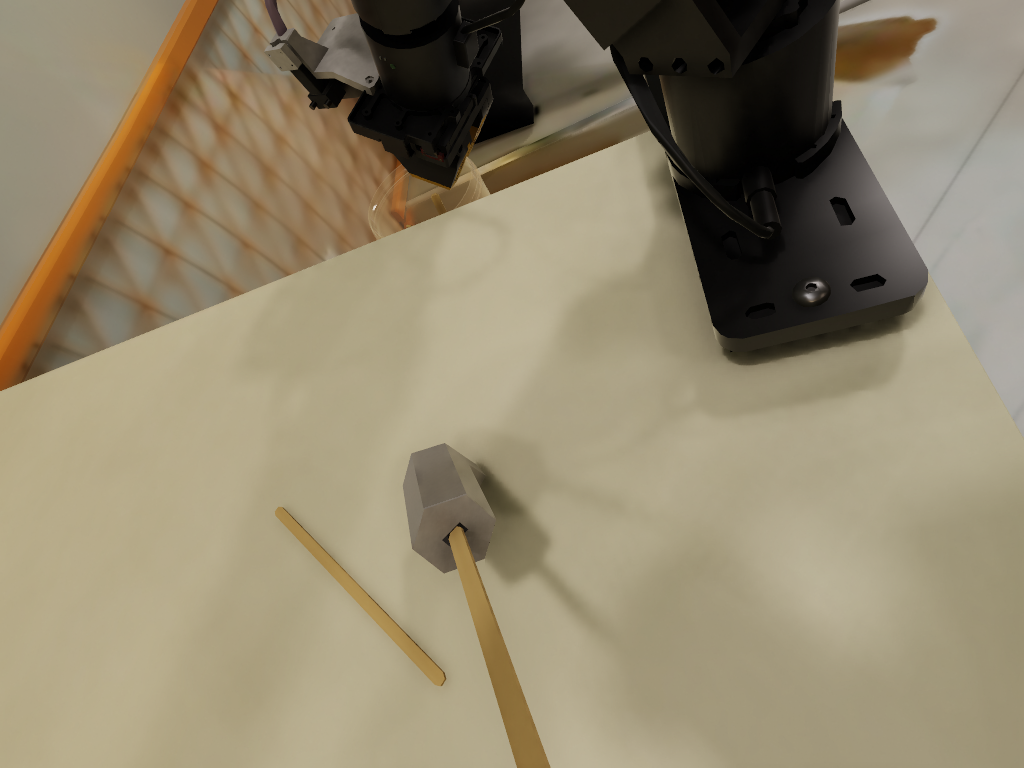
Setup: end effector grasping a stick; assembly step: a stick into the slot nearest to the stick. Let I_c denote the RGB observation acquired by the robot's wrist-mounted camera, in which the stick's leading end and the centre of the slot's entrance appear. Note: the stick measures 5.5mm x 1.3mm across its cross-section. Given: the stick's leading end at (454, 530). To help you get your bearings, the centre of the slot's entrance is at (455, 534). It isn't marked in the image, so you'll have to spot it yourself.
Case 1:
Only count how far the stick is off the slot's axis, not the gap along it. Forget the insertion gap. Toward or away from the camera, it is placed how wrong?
Too much toward the camera
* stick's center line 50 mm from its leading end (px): (487, 628)
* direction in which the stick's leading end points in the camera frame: [-0.26, -0.20, 0.94]
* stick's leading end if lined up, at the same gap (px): (455, 536)
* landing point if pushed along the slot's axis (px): (454, 528)
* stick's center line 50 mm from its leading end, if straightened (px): (486, 629)
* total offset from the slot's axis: 2 mm
